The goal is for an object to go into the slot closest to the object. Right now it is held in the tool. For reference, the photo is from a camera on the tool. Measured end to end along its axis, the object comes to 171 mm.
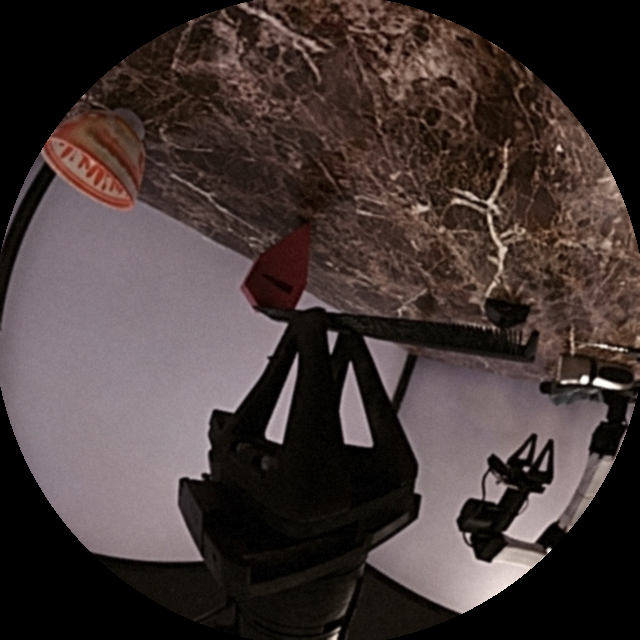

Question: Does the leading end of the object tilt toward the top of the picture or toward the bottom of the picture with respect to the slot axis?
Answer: up

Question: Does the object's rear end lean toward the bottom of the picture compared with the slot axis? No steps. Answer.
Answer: yes

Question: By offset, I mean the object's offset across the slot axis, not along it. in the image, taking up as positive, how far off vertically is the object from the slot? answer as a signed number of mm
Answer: -25.1 mm

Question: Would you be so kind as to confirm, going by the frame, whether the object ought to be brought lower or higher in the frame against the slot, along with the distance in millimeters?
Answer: Higher, 25.1 mm

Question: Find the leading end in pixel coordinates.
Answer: (264, 313)

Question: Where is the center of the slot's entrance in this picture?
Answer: (277, 282)

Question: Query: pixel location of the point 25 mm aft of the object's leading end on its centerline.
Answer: (277, 314)

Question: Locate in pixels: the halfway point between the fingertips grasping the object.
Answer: (330, 322)

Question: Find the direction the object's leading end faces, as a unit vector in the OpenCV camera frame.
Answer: [-0.59, -0.07, 0.80]

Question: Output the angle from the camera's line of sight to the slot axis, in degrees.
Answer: 17.3

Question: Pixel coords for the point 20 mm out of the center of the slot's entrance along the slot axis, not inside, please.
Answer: (284, 279)

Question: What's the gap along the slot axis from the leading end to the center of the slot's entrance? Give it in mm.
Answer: Unclear at this size: roughly 0 to 7 mm. A closer look would help.

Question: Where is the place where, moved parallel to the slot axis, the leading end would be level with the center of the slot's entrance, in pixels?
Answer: (263, 313)

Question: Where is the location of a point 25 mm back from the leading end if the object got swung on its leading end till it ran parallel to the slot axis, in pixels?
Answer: (272, 313)
